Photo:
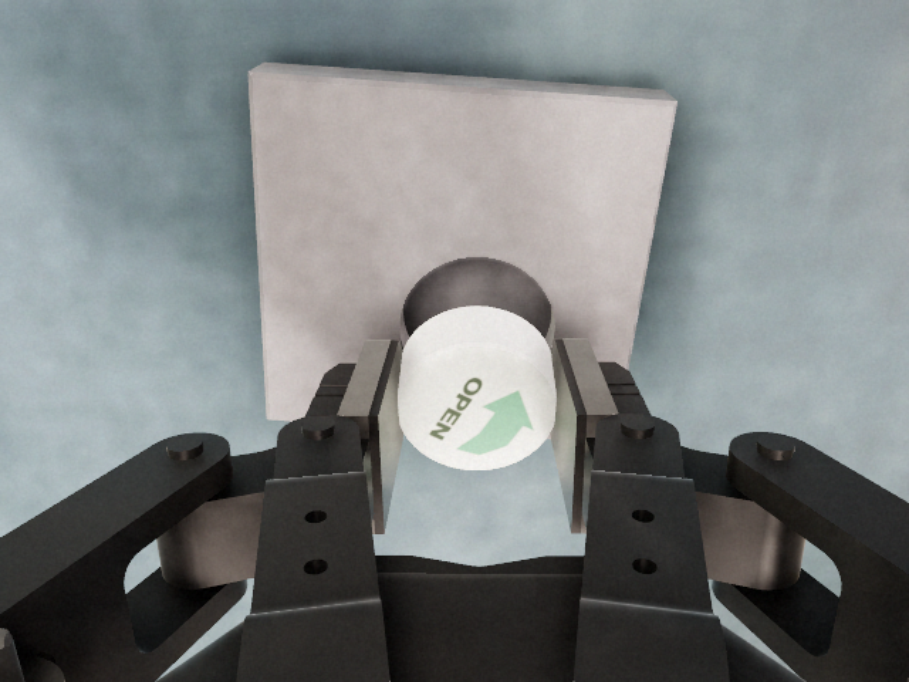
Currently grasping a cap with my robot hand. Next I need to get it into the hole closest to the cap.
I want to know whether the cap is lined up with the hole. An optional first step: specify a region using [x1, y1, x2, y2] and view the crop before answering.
[310, 200, 590, 480]
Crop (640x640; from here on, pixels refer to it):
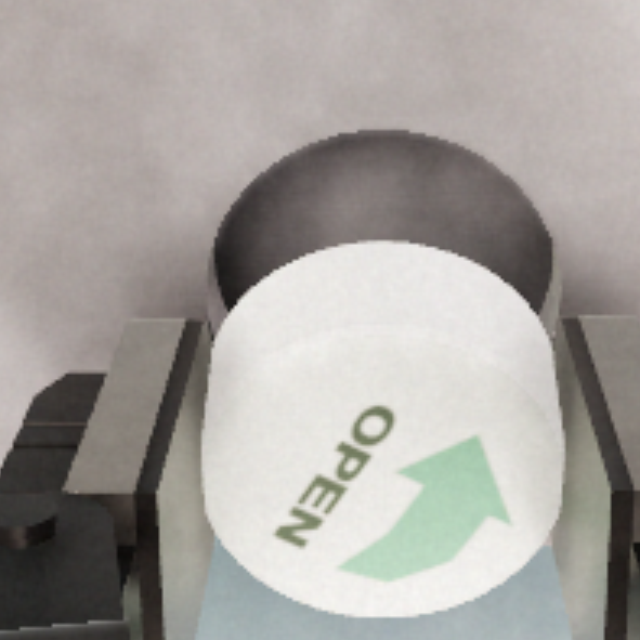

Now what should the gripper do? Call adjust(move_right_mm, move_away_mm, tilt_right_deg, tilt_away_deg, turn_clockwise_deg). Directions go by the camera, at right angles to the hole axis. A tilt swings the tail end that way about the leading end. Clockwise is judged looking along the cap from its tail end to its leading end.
adjust(0.0, -6.2, -1, -7, 0)

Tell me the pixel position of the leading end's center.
(381, 390)

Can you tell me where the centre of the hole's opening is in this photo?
(382, 296)

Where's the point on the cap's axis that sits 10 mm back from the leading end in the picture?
(382, 458)

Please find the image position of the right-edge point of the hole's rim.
(560, 298)

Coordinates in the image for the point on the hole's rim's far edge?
(380, 448)

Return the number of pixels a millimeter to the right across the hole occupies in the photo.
10.7

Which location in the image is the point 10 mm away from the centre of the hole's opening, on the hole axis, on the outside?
(382, 345)

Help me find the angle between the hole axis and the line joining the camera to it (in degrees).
26 degrees

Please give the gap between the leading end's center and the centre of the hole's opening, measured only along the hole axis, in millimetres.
7.0 mm

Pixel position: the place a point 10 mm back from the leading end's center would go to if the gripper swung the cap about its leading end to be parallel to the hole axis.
(380, 446)

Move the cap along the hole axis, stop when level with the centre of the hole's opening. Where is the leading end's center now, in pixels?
(382, 354)
